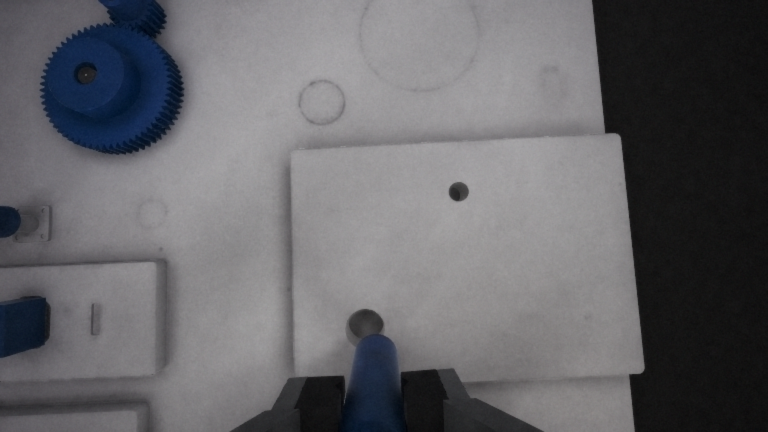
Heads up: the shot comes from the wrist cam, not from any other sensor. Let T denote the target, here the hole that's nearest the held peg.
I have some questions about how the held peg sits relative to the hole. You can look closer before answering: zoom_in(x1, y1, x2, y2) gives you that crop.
zoom_in(260, 232, 460, 432)
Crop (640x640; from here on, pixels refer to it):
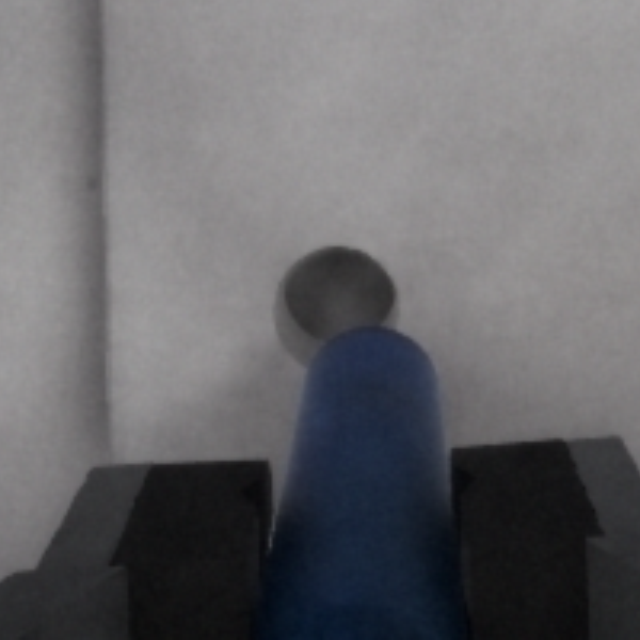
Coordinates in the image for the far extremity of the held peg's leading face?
(361, 461)
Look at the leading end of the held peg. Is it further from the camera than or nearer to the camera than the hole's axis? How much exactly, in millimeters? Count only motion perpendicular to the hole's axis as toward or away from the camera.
Further, 3.4 mm
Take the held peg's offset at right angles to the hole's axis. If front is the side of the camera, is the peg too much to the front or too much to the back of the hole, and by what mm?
Too much to the back, 3.4 mm.
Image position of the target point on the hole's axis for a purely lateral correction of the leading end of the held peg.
(326, 356)
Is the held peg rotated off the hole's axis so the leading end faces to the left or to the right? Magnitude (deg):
Left, 1°
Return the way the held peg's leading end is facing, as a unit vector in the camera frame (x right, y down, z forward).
[-0.01, 0.01, 1.00]
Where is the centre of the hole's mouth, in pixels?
(336, 310)
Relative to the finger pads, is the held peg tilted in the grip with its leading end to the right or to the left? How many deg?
Right, 1°
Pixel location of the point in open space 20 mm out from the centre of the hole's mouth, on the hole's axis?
(325, 359)
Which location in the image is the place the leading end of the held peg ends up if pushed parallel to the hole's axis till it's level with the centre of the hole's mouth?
(375, 342)
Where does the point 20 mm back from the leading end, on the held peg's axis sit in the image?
(367, 482)
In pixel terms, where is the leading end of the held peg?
(371, 392)
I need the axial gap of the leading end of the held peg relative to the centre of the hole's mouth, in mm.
18.8 mm
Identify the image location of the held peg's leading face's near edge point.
(381, 324)
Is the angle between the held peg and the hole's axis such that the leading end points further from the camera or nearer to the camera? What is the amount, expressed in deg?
Nearer, 4°
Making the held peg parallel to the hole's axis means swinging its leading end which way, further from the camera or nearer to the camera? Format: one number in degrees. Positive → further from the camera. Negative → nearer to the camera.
4
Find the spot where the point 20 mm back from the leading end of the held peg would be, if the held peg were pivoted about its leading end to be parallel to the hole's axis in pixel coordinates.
(365, 467)
